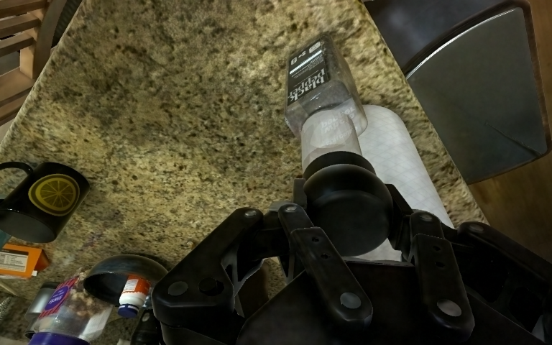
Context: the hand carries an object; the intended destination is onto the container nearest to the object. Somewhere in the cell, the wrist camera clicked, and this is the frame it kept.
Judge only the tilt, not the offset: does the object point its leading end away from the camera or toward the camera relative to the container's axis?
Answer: away

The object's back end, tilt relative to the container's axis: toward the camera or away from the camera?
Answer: toward

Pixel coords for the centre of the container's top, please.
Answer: (332, 167)

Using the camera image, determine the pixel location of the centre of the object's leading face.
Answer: (338, 183)

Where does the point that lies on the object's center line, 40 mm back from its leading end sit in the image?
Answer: (345, 225)

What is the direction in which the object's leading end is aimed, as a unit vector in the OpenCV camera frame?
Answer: [0.09, -0.52, 0.85]

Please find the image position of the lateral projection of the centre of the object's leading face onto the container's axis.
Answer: (334, 183)

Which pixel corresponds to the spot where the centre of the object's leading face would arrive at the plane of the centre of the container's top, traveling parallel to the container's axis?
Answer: (335, 168)
